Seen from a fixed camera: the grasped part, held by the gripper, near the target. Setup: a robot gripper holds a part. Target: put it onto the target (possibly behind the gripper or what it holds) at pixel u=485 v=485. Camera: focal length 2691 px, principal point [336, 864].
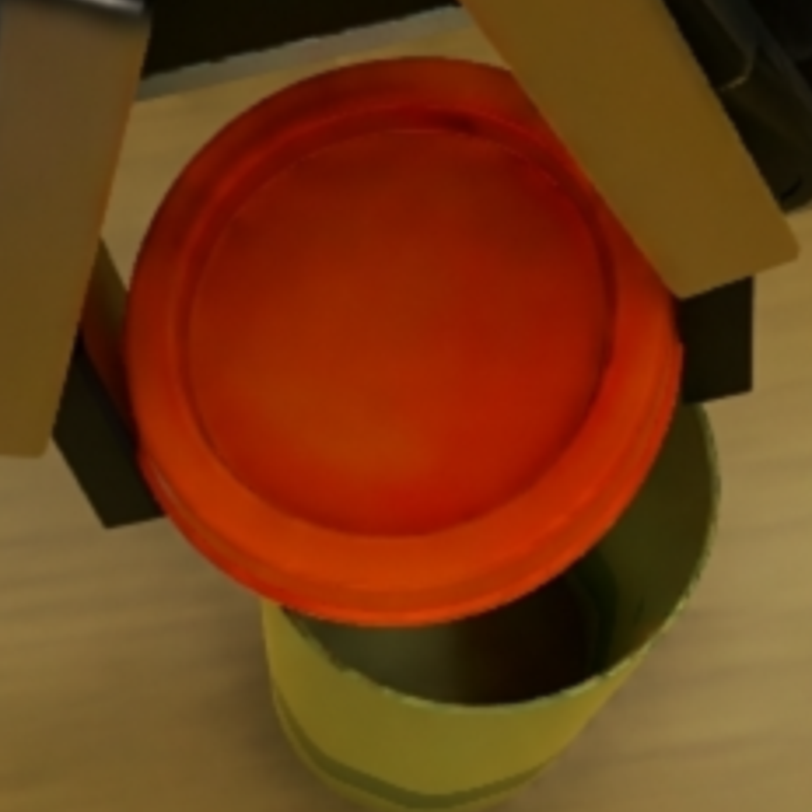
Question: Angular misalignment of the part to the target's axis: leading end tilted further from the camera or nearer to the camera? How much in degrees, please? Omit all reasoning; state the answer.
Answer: Further, 6.3°
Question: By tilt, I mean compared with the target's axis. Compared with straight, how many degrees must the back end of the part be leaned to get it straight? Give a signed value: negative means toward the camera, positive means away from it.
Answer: +6.3°
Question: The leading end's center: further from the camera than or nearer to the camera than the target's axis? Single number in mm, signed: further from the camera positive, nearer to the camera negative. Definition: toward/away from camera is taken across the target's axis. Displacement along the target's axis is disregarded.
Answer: 7.9
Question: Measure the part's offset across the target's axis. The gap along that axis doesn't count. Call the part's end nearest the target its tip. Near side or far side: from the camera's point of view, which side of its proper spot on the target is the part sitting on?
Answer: Far side
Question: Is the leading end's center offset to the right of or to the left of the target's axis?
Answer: Left
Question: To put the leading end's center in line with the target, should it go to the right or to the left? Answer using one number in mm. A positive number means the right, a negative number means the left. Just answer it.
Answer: 8.2
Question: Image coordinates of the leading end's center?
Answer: [404, 347]
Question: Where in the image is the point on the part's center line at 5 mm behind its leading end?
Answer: [399, 326]
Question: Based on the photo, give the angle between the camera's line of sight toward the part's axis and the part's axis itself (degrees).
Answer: 22.0°
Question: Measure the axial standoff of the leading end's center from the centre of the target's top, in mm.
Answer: 11.5 mm
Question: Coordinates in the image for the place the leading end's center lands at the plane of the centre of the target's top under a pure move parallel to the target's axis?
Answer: [402, 404]
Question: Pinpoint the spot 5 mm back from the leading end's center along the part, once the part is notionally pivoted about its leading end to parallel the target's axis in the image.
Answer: [404, 321]
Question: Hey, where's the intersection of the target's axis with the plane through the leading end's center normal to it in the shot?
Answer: [490, 431]
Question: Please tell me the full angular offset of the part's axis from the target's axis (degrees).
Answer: 8.0°
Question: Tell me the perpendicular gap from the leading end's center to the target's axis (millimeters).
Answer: 11.4 mm
